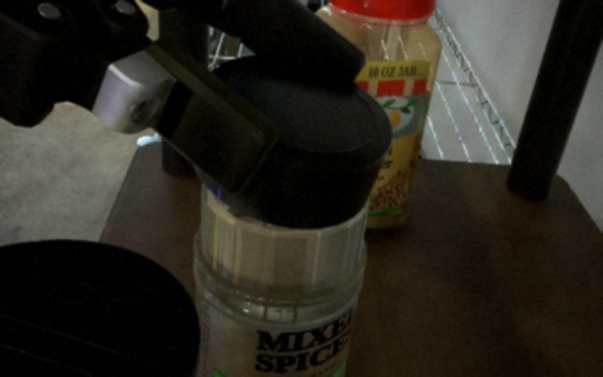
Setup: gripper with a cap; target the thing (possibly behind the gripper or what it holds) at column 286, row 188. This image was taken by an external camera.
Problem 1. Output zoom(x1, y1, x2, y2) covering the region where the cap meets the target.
zoom(120, 0, 460, 340)
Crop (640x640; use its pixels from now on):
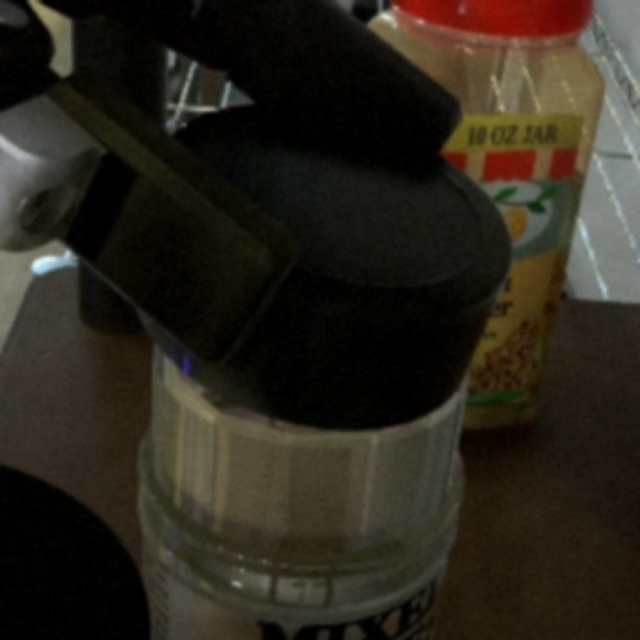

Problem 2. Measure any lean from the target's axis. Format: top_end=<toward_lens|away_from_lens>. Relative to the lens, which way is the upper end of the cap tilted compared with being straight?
top_end=toward_lens

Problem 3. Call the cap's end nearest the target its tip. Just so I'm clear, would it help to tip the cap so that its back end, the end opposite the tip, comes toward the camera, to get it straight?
No

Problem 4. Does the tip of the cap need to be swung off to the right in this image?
Yes.

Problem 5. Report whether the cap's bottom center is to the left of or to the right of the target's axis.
Left

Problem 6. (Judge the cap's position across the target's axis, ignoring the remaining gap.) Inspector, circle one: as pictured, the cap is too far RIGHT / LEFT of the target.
Left

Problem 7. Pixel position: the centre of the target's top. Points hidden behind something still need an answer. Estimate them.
[312, 353]

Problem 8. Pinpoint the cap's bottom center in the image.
[304, 312]

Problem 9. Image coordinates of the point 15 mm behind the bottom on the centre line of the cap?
[329, 235]

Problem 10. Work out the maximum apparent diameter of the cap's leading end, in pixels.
344

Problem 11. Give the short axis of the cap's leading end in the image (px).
202

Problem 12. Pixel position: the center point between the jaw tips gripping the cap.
[371, 238]

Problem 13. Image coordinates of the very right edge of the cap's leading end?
[467, 352]

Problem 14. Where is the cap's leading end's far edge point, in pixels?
[315, 222]

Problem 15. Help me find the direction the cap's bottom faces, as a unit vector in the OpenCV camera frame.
[-0.27, 0.76, 0.60]

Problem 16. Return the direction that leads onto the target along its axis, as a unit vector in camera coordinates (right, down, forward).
[-0.09, 0.85, 0.53]

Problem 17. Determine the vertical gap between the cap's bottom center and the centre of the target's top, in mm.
7.3

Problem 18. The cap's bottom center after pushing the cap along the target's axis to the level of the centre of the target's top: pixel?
[301, 351]
